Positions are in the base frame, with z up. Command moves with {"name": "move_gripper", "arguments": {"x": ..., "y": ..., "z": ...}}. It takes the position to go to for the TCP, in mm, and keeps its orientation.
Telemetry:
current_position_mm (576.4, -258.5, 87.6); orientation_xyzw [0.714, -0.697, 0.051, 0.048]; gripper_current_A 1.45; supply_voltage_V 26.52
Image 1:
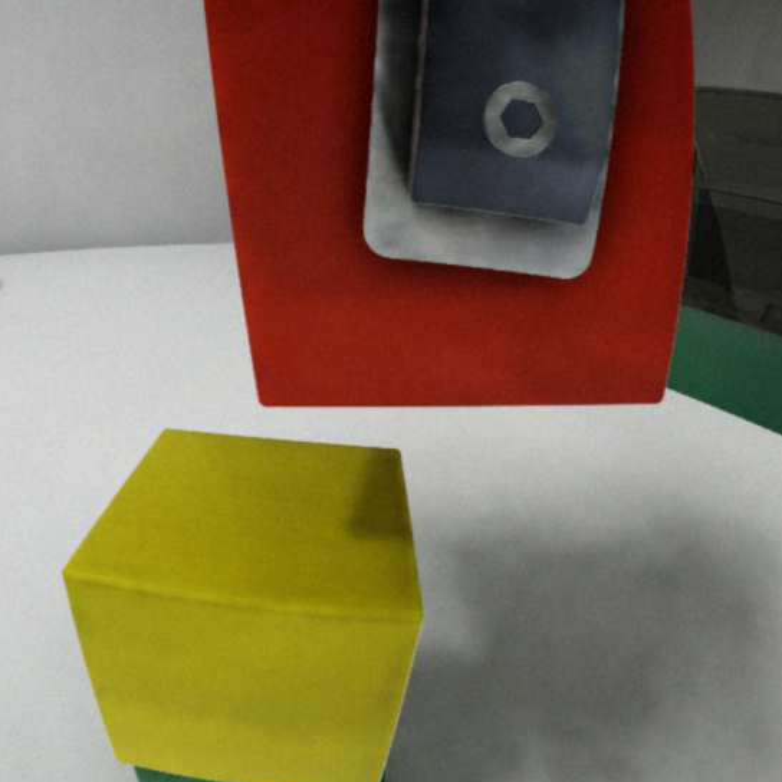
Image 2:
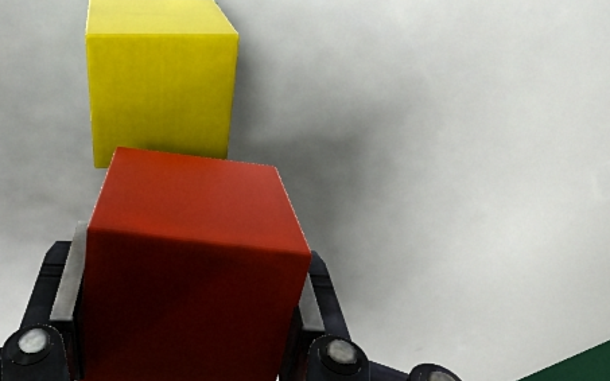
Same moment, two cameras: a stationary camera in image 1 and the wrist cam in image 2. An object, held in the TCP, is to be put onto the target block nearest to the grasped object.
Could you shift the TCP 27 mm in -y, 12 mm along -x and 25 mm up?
{"name": "move_gripper", "arguments": {"x": 564.4, "y": -285.5, "z": 112.6}}

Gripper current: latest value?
1.45 A

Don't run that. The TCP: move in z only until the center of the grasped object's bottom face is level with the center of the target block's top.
{"name": "move_gripper", "arguments": {"x": 576.4, "y": -258.5, "z": 57.6}}
